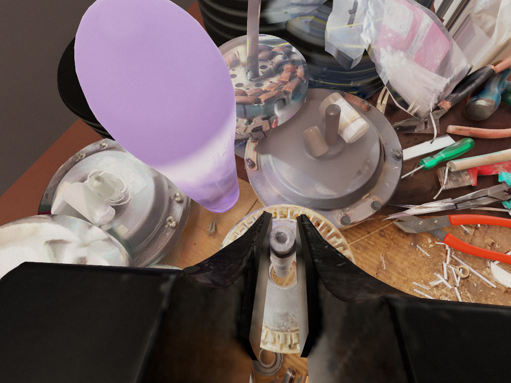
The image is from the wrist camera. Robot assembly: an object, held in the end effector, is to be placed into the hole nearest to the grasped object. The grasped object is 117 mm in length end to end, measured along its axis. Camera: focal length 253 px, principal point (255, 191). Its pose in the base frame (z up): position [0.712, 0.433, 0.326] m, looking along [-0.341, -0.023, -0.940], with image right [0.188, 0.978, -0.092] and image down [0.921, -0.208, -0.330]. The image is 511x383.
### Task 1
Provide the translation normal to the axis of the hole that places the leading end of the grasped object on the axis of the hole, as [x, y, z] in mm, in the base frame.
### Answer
[2.0, 1.5, 0.0]
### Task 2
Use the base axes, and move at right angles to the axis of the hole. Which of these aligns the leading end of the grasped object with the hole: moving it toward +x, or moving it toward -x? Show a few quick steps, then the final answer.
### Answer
Move to the right ≈ 1.9 mm, along [0.19, 0.98, 0.00]
Move toward the bottom of the picture ≈ 1.7 mm, along [0.98, -0.19, 0.00]
x: 1.9 × 0.19 + 1.7 × 0.98 = 2.0 mm
Answer: +x
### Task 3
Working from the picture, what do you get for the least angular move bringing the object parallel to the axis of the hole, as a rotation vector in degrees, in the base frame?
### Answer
[1, 5, 0]
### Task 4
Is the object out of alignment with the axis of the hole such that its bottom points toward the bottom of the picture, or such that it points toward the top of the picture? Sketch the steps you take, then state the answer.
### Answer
Bottom at (282, 269)
50 mm back along its center line: (282, 260)
If it were straight, that would be at (282, 267)
The difference has a component of 6.5 px toward the top of the picture
At about 1.46 px/mm, that's 6.5 / 1.46 = 4.5 mm
Its top leans asin(4.5 / 50) = 5° that way, so its bottom points toward the bottom of the picture
Answer: down
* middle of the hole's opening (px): (284, 271)
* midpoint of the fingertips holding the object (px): (283, 211)
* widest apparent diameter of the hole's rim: 32 px
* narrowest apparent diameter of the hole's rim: 30 px
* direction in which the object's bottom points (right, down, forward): [0.10, 0.41, 0.91]
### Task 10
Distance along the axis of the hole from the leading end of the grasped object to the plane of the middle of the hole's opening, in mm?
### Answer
Hard to tell when looking along the axis: roughly 0 to 8 mm. A side view would settle it.
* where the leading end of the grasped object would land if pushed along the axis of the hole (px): (282, 269)
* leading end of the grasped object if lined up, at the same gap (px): (284, 271)
